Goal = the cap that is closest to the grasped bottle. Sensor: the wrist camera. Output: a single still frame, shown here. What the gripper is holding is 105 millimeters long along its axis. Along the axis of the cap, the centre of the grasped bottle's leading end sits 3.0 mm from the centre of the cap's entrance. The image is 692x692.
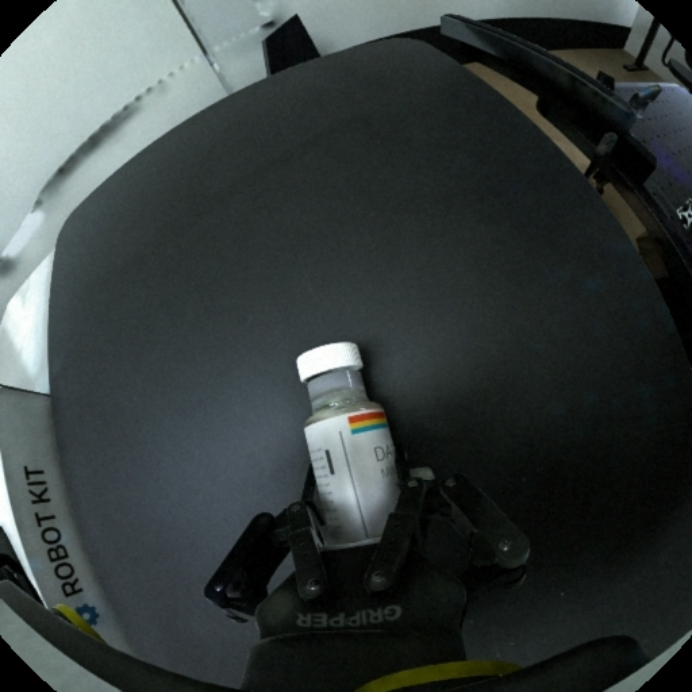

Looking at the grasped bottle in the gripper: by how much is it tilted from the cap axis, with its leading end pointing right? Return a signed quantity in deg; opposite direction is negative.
1
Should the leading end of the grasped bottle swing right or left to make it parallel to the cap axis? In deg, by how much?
Left, 1°
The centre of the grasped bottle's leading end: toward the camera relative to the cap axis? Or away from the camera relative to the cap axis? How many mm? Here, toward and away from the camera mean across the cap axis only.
Hard to tell from this view: probably between 13.0 mm toward and 9.0 mm away. I'd look again from closer, or from another side.
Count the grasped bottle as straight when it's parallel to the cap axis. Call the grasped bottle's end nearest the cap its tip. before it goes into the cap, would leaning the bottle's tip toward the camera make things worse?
no
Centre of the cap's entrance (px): (332,374)
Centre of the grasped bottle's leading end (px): (334,380)
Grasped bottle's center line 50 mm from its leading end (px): (353,456)
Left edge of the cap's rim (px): (305,381)
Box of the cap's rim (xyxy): [305, 365, 359, 382]
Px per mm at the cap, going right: 1.6
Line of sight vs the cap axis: 80°
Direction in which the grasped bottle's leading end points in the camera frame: [-0.24, -0.90, 0.35]
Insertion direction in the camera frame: [-0.26, -0.93, 0.24]
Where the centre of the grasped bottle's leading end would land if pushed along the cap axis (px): (332,375)
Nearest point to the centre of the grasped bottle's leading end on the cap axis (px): (333,379)
